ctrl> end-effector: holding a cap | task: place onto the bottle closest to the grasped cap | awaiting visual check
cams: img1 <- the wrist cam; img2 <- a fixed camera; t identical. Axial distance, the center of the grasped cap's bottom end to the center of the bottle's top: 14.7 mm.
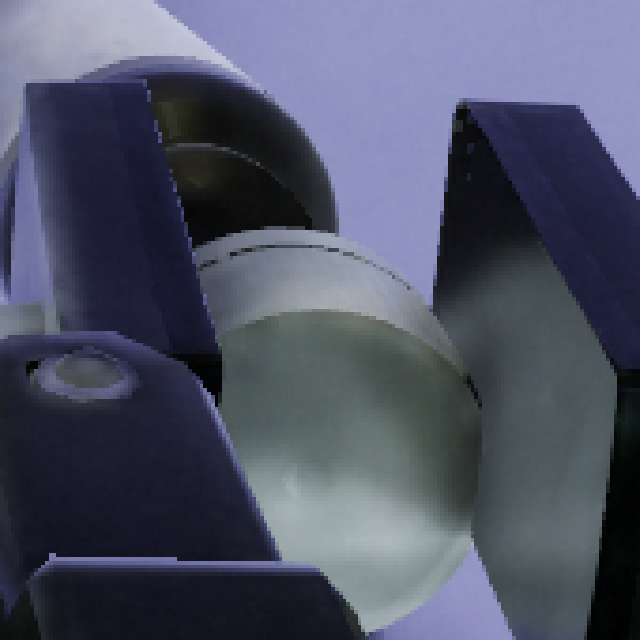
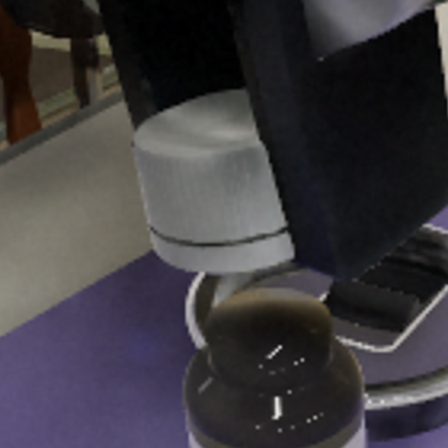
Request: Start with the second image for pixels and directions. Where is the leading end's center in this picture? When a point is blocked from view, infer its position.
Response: (246, 227)

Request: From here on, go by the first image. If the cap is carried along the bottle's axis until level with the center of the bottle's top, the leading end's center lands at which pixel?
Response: (213, 322)

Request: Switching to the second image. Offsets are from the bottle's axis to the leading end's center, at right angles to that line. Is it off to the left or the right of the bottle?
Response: left

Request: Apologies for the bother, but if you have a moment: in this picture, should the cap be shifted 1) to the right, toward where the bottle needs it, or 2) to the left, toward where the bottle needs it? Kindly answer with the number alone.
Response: 1

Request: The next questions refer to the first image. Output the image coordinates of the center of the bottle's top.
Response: (203, 278)

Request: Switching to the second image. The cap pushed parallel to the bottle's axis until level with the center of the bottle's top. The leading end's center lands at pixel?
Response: (254, 334)

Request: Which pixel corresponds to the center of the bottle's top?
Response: (268, 321)

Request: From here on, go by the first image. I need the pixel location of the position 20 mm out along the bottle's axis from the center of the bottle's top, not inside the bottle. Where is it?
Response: (285, 372)

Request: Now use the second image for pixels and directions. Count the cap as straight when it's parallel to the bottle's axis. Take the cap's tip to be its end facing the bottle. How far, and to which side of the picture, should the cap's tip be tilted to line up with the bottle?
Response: 6° to the left

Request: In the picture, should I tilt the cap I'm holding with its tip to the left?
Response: Yes

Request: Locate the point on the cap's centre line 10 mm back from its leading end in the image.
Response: (231, 146)

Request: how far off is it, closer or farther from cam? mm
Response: closer, 2.6 mm

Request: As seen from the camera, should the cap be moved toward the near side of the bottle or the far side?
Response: far

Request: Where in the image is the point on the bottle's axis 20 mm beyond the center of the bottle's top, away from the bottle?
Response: (259, 174)

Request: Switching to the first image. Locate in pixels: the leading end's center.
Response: (272, 393)

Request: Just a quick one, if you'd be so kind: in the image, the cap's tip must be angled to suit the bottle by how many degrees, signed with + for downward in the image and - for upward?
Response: +3°

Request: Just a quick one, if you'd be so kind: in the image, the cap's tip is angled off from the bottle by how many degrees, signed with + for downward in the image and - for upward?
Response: -3°
